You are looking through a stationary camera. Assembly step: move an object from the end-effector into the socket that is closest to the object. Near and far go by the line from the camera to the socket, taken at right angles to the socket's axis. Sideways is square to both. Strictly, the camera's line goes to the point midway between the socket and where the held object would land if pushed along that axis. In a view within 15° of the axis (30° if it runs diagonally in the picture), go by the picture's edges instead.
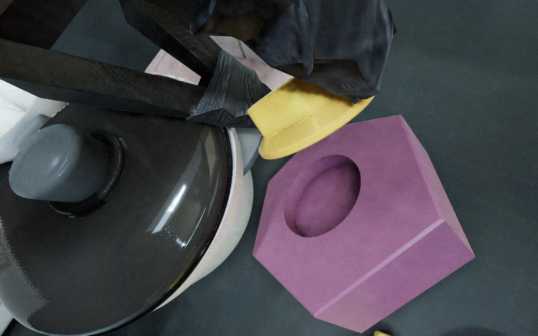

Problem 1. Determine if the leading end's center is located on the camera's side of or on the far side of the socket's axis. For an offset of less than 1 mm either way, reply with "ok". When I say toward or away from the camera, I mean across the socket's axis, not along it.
Camera's side

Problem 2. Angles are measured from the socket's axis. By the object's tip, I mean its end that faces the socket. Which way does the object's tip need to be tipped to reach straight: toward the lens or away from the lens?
Away from the lens, by 10°.

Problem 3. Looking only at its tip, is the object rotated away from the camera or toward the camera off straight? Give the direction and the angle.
Toward the camera, 10°

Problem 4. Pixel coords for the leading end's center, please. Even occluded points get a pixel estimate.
[312, 122]

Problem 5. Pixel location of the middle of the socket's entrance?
[316, 192]

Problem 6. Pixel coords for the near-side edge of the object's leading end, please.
[343, 127]

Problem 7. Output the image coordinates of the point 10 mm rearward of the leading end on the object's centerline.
[294, 90]

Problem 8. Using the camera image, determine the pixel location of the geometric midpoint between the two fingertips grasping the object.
[313, 109]

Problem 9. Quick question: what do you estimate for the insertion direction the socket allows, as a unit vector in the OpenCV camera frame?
[0.73, 0.53, 0.43]

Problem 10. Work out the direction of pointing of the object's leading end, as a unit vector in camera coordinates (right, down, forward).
[0.56, 0.77, 0.30]

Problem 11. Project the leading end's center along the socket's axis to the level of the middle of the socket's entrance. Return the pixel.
[364, 173]

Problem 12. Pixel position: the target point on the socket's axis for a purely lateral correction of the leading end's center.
[266, 153]

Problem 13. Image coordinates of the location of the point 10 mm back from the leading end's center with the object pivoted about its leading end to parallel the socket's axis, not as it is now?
[288, 97]
